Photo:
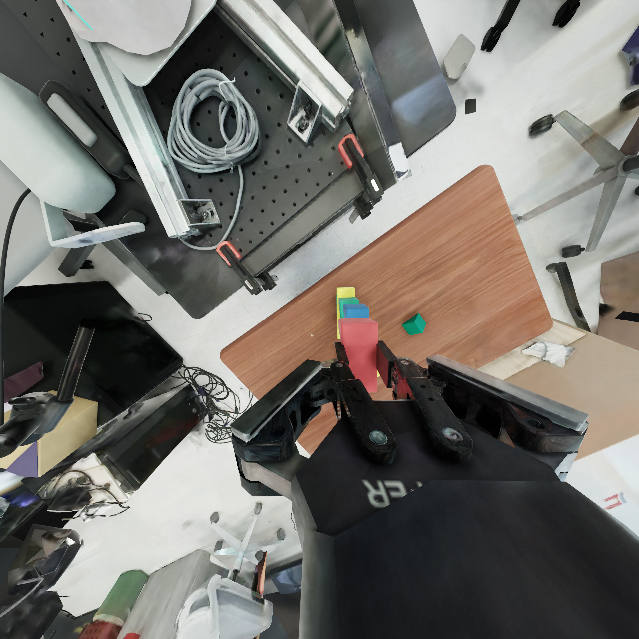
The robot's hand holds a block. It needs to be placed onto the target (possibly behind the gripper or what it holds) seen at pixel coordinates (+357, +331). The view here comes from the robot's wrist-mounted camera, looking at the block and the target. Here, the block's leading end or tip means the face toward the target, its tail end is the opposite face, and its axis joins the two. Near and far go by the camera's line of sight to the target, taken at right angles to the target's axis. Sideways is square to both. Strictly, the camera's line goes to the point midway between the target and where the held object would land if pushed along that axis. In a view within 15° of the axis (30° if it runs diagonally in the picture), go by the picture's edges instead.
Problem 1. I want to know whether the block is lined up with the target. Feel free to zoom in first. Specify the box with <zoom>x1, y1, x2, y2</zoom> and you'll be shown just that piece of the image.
<zoom>270, 260, 410, 400</zoom>
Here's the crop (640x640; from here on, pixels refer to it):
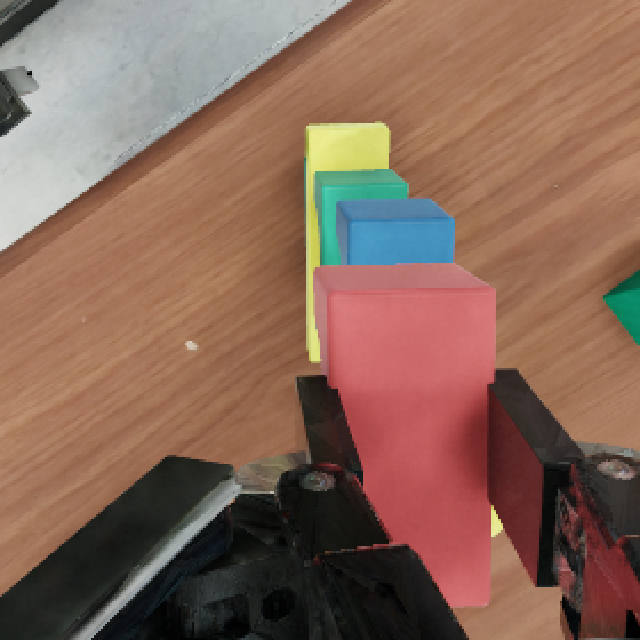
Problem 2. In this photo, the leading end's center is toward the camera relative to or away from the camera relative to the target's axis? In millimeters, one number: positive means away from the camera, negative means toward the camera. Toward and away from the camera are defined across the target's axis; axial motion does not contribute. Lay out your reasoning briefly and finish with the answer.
Leading end at x=384, y=403, target at x=399, y=326
Gap along the axis ≈ 58.7 mm
Pushed straight on, it lands at x=347, y=314
Its miss has a component of 33.4 px toward the camera
Scale that way ≈ 3.41 px/mm
Offset = 33.4 / 3.41 = 9.8 mm
Final answer: -9.8
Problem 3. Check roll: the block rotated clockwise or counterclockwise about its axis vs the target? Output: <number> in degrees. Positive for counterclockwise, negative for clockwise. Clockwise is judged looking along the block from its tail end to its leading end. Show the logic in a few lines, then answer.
Across its leading end, its midline runs from x=314, y=405 to x=454, y=401
Matched to the target, that would run from x=314, y=405 to x=454, y=402
So it's rolled about 0°
Final answer: 0
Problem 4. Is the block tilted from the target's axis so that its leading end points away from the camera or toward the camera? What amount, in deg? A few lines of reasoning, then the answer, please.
If it were straight, the block would be seen about 26° from end-on
It's seen about 20° from end-on
Its tail end leans 26 - 20 = 6° toward the camera, so its leading end points away from the camera
Final answer: 6° away
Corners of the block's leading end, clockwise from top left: x=312, y=265, x=455, y=261, x=452, y=535, x=316, y=539
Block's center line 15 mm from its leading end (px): x=397, y=427
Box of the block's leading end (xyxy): [312, 261, 455, 539]
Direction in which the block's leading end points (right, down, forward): [0.01, -0.16, 0.99]
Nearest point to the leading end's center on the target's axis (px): x=451, y=419
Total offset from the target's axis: 15.0 mm
